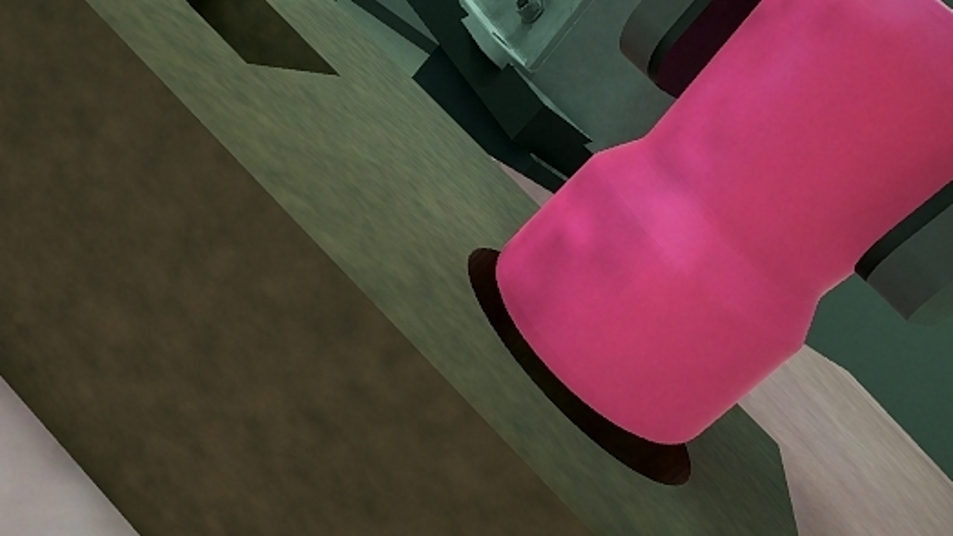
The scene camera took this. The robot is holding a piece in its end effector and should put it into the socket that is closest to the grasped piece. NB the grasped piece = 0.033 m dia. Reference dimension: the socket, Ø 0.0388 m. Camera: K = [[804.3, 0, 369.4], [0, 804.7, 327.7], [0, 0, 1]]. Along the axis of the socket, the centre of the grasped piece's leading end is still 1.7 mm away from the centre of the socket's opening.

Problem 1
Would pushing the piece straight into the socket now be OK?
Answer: No. Swing the piece's tail end 5° away from the viewer, pivoting on its leading end. Then guide it straight in.
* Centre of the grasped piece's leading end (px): (588, 345)
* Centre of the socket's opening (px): (580, 357)
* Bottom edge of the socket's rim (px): (690, 475)
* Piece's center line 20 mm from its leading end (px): (710, 233)
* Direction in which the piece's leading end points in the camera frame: [-0.57, 0.66, 0.49]
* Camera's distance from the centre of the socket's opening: 10.6 cm
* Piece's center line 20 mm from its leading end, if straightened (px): (715, 235)
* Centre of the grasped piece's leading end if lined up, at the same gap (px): (590, 349)
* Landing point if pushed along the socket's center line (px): (578, 354)
